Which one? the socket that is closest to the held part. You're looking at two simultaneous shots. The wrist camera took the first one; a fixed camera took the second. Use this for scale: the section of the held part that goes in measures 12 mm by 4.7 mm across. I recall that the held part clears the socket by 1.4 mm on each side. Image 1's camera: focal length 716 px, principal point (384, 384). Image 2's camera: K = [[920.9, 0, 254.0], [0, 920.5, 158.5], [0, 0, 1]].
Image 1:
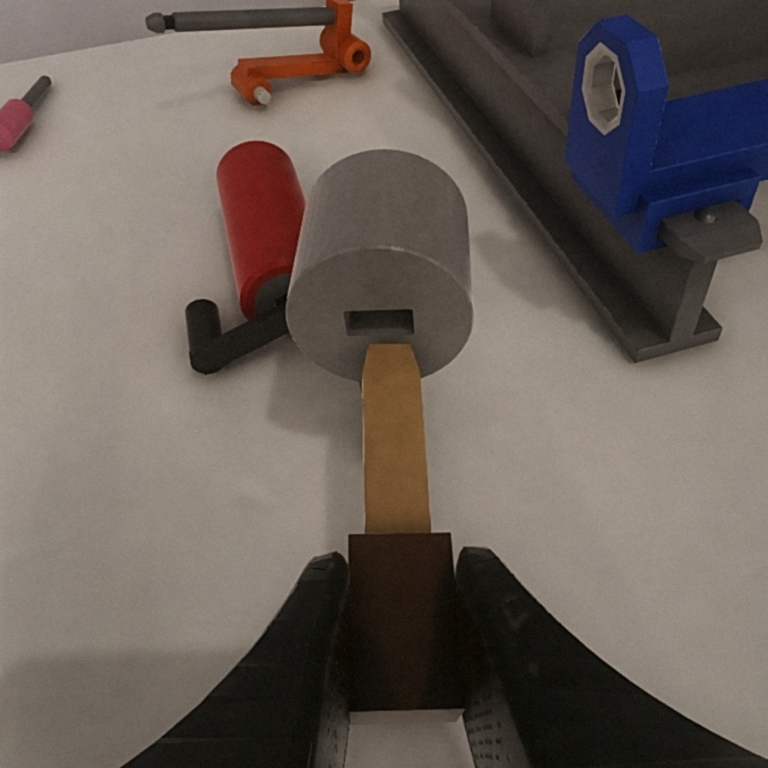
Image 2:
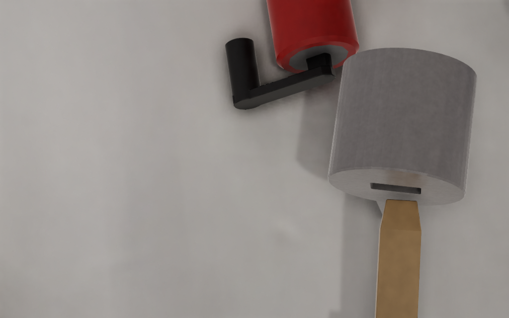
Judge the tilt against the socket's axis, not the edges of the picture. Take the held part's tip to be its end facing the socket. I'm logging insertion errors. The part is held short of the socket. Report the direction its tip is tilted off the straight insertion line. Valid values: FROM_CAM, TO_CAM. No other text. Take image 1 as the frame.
TO_CAM

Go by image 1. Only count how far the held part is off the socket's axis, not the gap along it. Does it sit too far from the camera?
Yes.

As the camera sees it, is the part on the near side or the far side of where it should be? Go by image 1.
the far side

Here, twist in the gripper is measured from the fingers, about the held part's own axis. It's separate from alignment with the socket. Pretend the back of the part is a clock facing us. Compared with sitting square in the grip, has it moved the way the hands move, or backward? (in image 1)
It has moved the way the hands move, 3°.

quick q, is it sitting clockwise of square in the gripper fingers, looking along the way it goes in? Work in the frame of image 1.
yes

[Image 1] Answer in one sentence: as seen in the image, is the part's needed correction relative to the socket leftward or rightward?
Its needed correction is leftward.

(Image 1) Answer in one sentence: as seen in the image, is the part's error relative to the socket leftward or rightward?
Its error is rightward.

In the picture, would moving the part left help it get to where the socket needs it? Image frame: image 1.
Yes

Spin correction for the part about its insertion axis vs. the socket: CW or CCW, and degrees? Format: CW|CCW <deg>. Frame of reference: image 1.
CCW 6

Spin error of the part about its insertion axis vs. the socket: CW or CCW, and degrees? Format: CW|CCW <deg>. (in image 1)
CW 6

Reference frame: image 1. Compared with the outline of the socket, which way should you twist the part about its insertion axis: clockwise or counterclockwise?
Twist it counterclockwise.

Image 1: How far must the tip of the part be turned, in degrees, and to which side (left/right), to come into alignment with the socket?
4 degrees, right

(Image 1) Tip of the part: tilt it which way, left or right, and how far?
4° to the right

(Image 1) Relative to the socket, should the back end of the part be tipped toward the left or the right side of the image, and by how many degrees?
Toward the left side, 4 degrees
